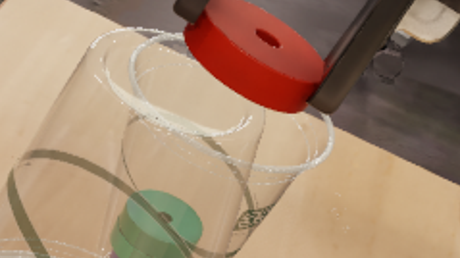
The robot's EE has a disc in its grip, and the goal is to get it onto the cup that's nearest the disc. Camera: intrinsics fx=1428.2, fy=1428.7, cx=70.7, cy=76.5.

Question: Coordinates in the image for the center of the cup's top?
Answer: (174, 89)
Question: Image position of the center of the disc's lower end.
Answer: (244, 68)
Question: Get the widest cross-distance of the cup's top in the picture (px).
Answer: 153 px
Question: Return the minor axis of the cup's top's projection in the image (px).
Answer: 76 px
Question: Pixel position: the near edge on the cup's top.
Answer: (156, 125)
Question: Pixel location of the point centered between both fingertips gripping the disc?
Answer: (249, 62)
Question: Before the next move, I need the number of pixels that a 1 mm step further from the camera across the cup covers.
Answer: 1.9
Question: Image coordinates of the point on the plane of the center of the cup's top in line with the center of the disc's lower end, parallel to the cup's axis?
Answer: (215, 128)
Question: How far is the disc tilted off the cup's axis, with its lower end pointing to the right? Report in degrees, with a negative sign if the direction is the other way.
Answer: -8.0
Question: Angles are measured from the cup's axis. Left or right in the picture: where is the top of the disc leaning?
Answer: Right
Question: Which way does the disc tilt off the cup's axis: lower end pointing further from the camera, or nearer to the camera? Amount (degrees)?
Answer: Nearer, 7.8 deg
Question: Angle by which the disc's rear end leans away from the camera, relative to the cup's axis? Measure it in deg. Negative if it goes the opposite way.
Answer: 7.8
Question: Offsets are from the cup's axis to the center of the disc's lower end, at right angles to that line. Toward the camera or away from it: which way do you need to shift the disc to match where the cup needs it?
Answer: Away
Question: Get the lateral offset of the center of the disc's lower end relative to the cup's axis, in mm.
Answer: 17 mm
